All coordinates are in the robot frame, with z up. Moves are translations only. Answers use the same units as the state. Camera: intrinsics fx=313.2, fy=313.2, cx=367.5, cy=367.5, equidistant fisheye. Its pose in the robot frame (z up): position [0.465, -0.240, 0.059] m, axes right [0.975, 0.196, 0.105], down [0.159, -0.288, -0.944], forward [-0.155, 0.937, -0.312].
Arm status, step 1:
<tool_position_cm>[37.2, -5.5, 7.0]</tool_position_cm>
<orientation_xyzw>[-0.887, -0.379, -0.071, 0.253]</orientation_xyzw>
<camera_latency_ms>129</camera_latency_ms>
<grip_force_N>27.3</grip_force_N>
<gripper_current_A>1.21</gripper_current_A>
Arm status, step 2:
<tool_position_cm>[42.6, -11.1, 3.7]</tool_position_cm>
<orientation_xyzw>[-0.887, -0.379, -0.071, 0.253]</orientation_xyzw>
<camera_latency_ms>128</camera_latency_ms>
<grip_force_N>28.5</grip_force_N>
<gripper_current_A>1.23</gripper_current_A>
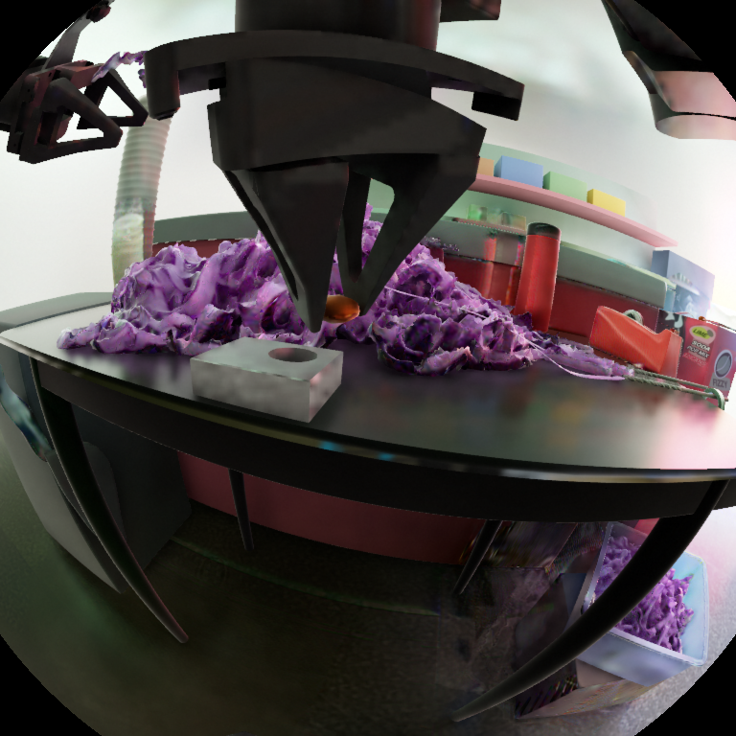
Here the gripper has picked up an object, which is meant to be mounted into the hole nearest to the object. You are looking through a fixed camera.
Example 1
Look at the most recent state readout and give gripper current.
1.23 A
